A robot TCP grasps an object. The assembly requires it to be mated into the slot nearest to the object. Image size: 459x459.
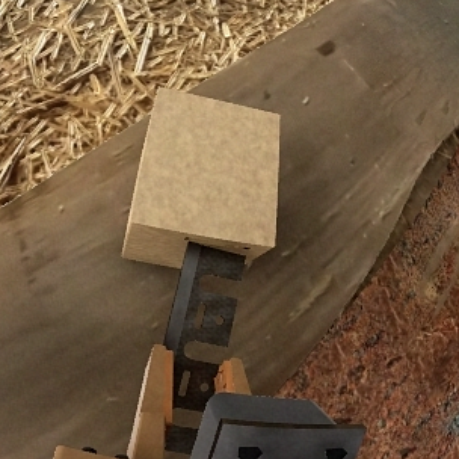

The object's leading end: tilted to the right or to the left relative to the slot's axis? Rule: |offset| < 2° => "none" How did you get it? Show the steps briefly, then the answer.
Leading end at [216, 249]
50 mm back along its center line: [190, 369]
If it were straight, that would be at [202, 371]
The difference has a component of 12.5 px to the left
At about 2.67 px/mm, that's 12.5 / 2.67 = 4.7 mm
Its tail end leans asin(4.7 / 50) = 5° that way, so its leading end points to the right
Final answer: Right

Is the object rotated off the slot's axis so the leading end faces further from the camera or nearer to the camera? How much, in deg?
1° nearer

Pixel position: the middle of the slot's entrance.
[217, 244]

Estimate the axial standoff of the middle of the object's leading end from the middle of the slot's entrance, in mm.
1.2

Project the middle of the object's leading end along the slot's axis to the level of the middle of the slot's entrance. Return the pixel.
[217, 246]
